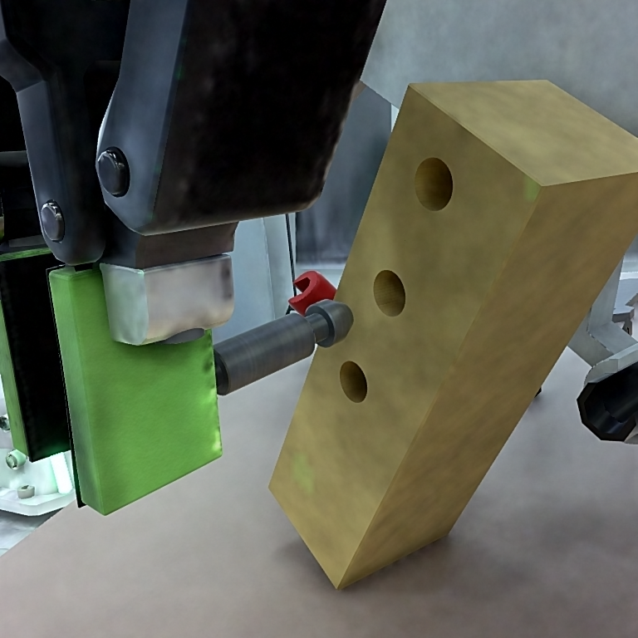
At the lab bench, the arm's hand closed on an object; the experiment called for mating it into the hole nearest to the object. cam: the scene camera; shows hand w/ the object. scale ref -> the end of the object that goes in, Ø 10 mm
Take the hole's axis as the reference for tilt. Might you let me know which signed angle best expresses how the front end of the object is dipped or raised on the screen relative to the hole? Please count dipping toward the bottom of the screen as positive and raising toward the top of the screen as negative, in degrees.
-7°
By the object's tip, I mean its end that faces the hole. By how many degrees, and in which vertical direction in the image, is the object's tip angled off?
7° up
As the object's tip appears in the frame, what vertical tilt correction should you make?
Tip tilted down
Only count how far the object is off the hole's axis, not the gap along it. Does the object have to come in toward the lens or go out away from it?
in
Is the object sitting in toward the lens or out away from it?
out
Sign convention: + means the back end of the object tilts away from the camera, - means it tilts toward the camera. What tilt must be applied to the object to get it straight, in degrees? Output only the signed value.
+4
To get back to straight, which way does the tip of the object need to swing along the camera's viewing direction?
Toward the camera
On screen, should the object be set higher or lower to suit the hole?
higher
